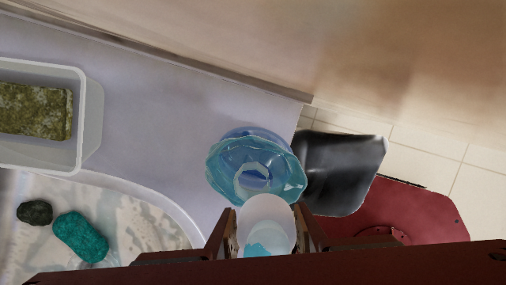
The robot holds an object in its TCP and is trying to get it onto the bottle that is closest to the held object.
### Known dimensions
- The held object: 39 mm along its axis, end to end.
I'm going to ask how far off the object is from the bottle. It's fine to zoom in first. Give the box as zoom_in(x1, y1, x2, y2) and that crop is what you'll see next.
zoom_in(210, 150, 330, 270)
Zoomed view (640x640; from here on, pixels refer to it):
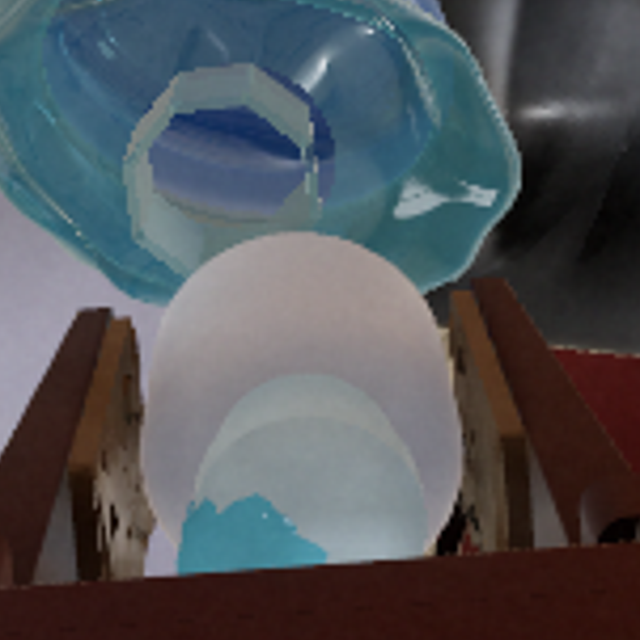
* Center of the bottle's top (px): (221, 191)
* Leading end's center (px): (298, 372)
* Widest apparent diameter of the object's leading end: 293 px
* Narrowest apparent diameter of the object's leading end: 273 px
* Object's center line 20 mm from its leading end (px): (301, 456)
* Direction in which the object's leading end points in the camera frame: [0.02, -0.17, 0.99]
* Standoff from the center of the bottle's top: 34.8 mm
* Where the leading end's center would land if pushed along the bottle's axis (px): (295, 270)
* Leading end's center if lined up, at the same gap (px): (211, 278)
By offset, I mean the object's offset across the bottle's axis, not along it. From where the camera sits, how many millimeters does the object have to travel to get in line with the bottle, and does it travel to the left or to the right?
9.5 mm, to the left
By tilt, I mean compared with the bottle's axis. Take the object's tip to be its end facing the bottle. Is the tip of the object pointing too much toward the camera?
Yes
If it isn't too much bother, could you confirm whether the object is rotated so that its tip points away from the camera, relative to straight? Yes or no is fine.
No
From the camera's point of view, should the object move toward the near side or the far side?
Toward the near side.
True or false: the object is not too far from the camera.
False
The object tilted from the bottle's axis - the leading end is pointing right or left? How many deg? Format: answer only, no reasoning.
0.4° left
